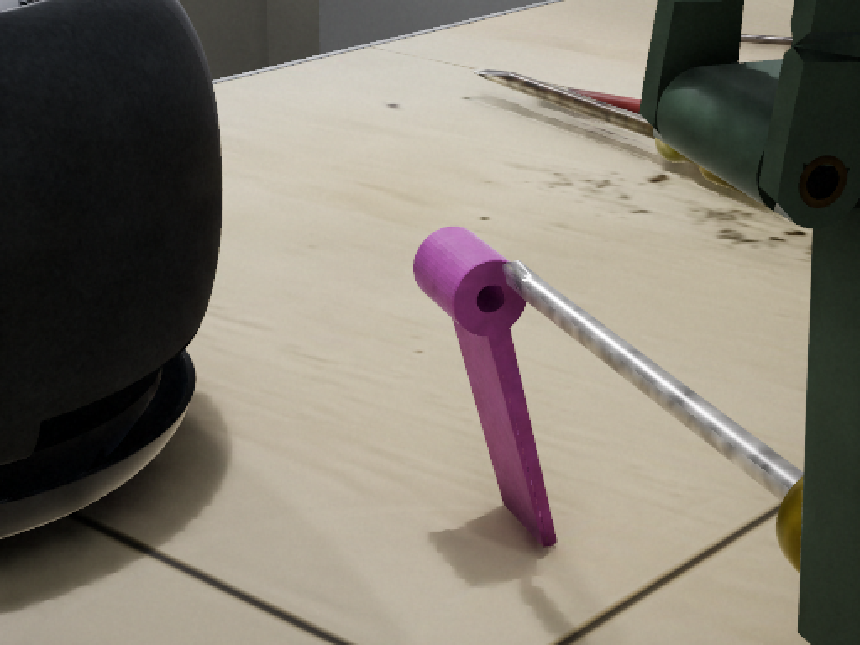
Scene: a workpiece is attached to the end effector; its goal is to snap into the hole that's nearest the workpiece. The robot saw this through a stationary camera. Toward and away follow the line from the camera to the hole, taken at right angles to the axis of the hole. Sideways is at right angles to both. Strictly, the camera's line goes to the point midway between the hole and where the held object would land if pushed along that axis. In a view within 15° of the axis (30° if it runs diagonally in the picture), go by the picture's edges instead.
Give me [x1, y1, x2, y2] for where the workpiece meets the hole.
[420, 210, 590, 380]
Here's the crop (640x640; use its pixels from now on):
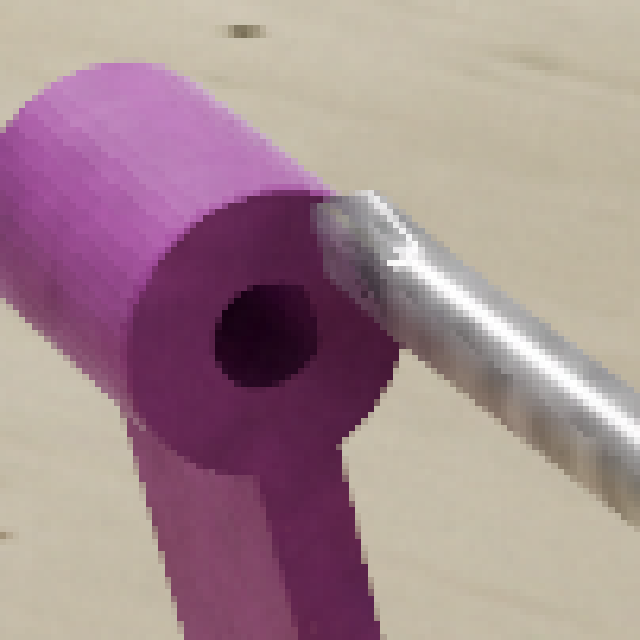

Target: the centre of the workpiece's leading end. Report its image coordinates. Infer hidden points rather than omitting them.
(323, 209)

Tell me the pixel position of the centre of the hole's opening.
(268, 334)

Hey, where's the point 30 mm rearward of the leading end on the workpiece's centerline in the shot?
(549, 384)

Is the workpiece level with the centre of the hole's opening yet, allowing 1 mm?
Yes

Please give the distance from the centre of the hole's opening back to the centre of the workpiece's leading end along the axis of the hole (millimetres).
0.6 mm

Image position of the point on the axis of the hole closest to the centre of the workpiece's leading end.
(272, 338)

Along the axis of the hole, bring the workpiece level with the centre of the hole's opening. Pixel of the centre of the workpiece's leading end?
(318, 205)

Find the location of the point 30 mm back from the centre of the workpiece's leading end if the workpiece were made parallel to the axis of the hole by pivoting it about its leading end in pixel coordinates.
(548, 388)

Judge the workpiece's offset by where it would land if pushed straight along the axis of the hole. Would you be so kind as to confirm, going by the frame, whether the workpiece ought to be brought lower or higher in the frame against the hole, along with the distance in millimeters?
Lower, 7.4 mm

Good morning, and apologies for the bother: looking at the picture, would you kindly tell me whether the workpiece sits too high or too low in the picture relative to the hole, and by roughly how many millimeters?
Too high, by 7.4 mm
